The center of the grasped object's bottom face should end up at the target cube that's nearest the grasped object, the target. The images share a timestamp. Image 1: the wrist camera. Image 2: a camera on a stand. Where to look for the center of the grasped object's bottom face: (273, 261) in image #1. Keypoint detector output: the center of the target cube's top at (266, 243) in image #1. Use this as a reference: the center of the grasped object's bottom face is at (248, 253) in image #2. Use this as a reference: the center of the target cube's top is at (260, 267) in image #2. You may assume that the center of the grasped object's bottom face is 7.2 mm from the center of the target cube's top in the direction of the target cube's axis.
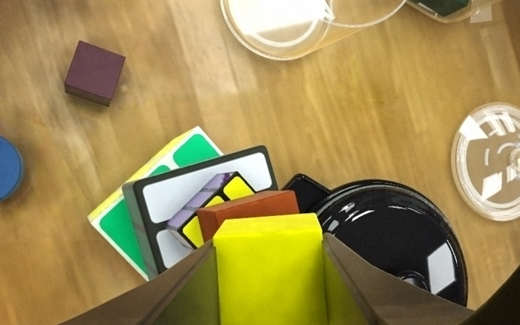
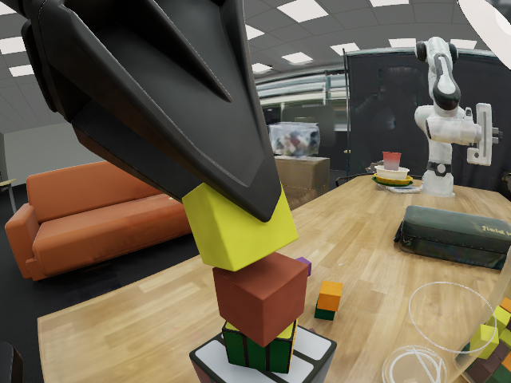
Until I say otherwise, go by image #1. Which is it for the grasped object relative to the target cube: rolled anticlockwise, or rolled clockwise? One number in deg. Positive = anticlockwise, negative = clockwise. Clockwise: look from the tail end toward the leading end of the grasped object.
-9
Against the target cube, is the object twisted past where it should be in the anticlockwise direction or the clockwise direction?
clockwise
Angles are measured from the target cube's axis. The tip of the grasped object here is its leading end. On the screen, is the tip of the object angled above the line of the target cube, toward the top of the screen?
Yes
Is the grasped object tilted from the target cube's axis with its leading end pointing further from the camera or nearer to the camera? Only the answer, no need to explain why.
Further
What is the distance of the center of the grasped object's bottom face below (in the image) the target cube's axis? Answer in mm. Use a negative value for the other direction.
4.3
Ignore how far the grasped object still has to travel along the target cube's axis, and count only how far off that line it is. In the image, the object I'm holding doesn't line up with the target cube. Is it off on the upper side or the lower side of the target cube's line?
lower
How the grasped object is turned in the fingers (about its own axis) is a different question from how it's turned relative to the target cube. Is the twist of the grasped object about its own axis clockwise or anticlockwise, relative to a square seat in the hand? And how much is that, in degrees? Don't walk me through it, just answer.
Anticlockwise, 1°
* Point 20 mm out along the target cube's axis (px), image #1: (292, 249)
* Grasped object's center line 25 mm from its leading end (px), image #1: (271, 286)
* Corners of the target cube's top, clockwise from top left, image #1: (213, 211), (295, 189), (315, 272), (235, 299)
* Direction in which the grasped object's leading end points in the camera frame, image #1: [0.05, -0.05, 1.00]
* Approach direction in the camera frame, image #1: [-0.33, 0.05, 0.94]
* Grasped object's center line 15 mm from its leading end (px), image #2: (234, 211)
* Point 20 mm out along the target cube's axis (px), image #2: (259, 216)
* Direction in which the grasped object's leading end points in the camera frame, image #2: [0.31, 0.95, -0.03]
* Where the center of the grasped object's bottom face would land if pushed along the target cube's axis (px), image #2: (249, 270)
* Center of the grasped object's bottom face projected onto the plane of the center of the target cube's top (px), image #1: (264, 258)
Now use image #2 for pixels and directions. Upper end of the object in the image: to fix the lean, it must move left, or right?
right
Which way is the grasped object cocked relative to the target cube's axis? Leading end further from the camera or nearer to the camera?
Nearer
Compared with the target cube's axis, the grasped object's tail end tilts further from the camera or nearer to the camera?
Further
